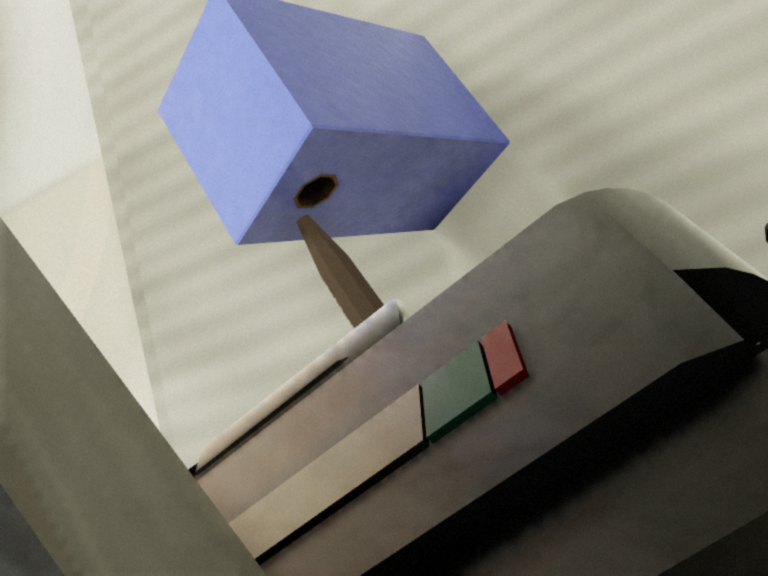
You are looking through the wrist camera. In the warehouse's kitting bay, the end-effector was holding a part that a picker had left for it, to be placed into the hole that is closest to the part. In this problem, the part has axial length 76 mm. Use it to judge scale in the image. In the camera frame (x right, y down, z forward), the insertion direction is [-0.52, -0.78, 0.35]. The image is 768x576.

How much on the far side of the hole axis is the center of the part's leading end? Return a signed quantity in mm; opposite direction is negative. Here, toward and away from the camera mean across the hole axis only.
0.5
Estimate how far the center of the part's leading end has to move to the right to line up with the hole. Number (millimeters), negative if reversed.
5.3
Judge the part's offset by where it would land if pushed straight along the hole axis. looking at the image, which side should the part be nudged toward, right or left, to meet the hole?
right
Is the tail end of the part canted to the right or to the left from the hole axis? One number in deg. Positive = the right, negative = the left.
1
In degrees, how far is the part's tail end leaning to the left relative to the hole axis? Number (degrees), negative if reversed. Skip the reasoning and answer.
-1
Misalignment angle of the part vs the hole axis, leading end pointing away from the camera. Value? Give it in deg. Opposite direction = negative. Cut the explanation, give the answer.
-7
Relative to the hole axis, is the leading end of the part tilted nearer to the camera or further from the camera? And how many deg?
Nearer, 7°
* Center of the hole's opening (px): [316, 191]
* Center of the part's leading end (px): [301, 218]
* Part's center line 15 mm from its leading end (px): [342, 279]
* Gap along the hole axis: 3.0 mm
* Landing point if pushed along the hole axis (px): [294, 207]
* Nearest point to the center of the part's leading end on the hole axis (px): [323, 202]
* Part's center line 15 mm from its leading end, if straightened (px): [339, 277]
